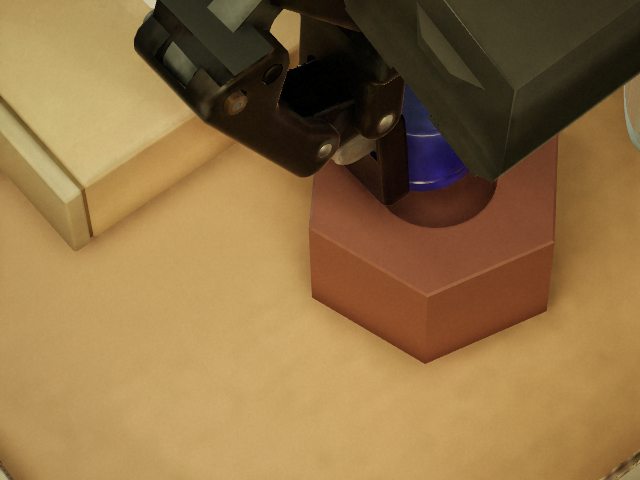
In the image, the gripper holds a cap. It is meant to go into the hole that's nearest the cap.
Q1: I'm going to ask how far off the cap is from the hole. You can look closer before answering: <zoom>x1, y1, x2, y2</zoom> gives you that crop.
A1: <zoom>280, 10, 560, 290</zoom>
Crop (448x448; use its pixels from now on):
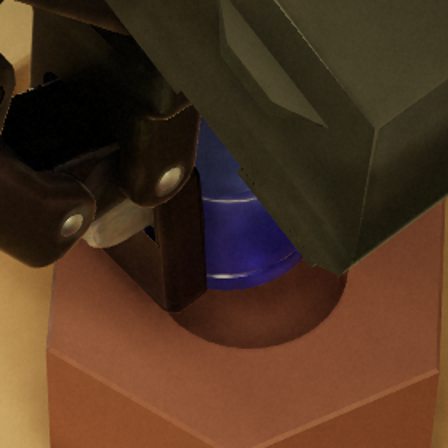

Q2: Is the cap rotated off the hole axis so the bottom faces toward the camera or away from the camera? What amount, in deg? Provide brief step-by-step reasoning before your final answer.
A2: Bottom at (229, 219)
10 mm back along its center line: (226, 180)
If it were straight, that would be at (230, 184)
The difference has a component of 4.5 px away from the camera
At about 5.34 px/mm, that's 4.5 / 5.34 = 0.8 mm
Its top leans asin(0.8 / 10) = 5° that way, so its bottom points toward the camera
So: Toward, 5°

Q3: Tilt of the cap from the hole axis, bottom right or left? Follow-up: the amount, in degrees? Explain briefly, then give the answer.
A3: Bottom at (229, 219)
10 mm back along its center line: (226, 180)
If it were straight, that would be at (230, 184)
The difference has a component of 4.7 px left
At about 6.4 px/mm, that's 4.7 / 6.4 = 0.7 mm
Its top leans asin(0.7 / 10) = 4° that way, so its bottom points right
So: Right, 4°

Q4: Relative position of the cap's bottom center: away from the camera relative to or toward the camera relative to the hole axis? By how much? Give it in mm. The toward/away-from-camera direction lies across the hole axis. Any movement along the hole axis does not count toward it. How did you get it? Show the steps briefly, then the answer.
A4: Bottom at (229, 219), hole at (248, 263)
Gap along the axis ≈ 5.1 mm
Pushed straight in, it lands at (229, 236)
Its miss has a component of 25.9 px away from the camera
Scale that way ≈ 5.3 px/mm
Offset = 25.9 / 5.3 = 4.9 mm
So: Away, 4.9 mm

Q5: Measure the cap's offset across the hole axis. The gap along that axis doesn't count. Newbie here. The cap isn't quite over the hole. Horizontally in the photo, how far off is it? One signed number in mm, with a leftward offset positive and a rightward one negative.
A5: +3.2 mm

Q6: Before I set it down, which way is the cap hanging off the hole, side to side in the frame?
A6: Left

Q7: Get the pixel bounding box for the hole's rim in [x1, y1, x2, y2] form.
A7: [148, 179, 348, 348]

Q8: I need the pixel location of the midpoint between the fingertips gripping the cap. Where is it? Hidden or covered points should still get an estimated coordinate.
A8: (235, 210)

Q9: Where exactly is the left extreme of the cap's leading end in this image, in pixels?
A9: (136, 220)

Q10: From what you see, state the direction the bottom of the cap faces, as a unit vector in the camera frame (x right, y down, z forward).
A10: [0.09, 0.58, 0.81]

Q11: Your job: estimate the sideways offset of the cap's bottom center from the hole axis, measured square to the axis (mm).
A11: 5.8 mm
